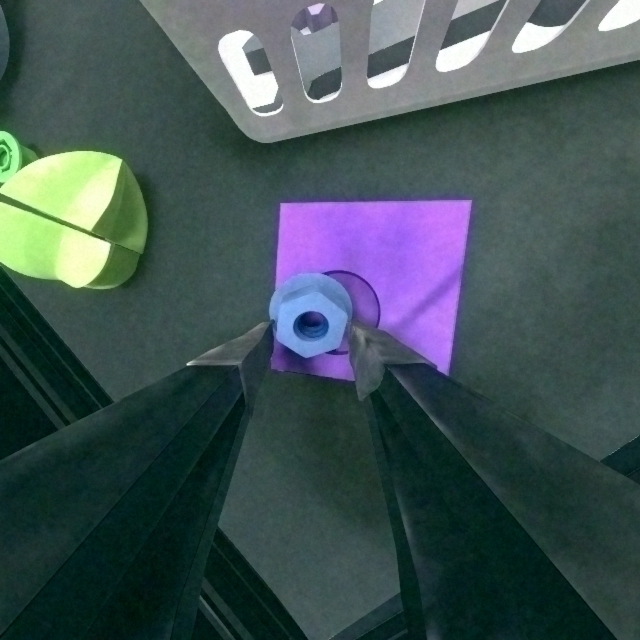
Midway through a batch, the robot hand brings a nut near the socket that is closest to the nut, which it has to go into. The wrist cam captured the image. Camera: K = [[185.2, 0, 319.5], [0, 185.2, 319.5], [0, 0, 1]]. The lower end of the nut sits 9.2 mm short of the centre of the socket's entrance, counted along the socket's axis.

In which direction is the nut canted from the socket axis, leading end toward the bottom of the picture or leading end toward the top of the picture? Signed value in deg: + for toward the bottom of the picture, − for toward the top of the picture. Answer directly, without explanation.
-24

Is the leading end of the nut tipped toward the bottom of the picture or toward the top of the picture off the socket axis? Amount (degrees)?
Up, 24°

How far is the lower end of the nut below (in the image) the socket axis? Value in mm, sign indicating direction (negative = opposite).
-0.2

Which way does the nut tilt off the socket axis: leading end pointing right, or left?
Left

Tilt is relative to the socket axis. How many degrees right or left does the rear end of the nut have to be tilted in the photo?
12° left.
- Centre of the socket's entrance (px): [336, 313]
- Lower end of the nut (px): [311, 313]
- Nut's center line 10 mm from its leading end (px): [311, 324]
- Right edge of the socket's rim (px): [380, 313]
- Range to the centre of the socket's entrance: 8.5 cm
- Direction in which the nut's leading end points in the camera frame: [-0.04, -0.45, 0.89]
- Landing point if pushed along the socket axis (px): [315, 312]
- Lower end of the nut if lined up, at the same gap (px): [334, 313]
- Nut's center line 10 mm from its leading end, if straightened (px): [305, 313]
